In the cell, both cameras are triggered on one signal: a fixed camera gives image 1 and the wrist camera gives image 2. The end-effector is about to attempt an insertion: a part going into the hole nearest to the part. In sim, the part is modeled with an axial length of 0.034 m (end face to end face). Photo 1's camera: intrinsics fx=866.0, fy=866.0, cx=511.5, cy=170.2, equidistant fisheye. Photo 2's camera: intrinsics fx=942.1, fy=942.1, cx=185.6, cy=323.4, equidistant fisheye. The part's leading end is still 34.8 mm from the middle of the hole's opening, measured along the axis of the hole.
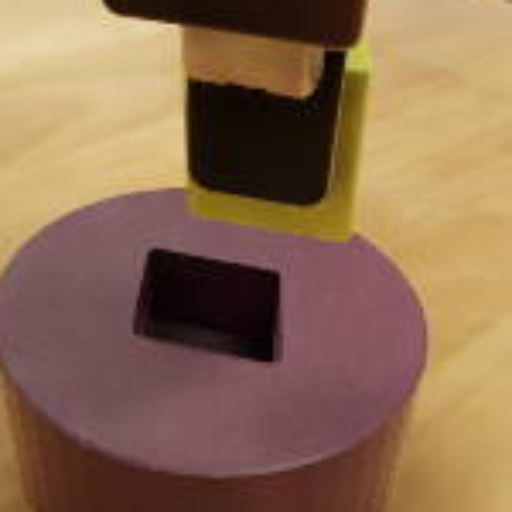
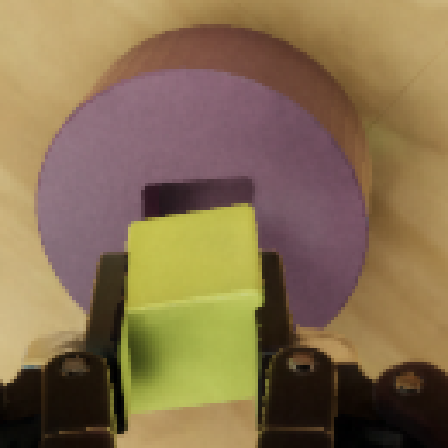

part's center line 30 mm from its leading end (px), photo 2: (191, 342)
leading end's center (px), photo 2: (191, 263)
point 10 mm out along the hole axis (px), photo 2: (190, 248)

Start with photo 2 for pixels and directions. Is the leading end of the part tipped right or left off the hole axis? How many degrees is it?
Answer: left, 11°

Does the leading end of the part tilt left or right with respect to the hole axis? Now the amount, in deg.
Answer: left, 11°
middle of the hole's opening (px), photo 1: (210, 302)

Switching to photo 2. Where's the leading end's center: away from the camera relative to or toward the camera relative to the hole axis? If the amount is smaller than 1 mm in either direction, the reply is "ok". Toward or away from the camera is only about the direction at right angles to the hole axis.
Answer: toward

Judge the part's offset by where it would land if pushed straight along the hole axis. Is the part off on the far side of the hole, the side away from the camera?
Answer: No
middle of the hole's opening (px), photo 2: (197, 230)
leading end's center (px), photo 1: (271, 177)
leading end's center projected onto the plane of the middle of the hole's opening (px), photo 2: (215, 196)
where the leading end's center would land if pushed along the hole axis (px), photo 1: (256, 326)

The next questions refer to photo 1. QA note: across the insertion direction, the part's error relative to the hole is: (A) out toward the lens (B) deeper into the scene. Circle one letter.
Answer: A

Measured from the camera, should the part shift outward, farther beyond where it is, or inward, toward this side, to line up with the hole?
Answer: Outward
